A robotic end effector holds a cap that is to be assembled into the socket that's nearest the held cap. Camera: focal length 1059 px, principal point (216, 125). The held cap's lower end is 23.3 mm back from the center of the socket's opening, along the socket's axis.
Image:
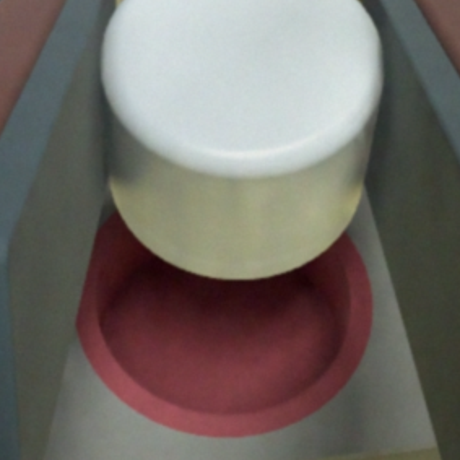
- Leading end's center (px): (236, 166)
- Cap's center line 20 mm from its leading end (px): (242, 46)
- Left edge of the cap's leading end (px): (110, 157)
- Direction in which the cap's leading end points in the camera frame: [-0.01, 0.57, 0.82]
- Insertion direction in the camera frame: [-0.03, 0.63, 0.78]
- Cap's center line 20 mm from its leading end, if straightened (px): (246, 33)
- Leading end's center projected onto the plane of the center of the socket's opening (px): (226, 281)
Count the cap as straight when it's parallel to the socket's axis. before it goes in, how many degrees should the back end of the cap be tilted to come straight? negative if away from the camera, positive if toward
-4°
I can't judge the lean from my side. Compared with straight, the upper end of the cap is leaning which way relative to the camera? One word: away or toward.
toward
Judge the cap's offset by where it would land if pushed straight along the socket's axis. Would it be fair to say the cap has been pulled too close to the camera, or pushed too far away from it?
pushed
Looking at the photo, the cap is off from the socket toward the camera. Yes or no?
No
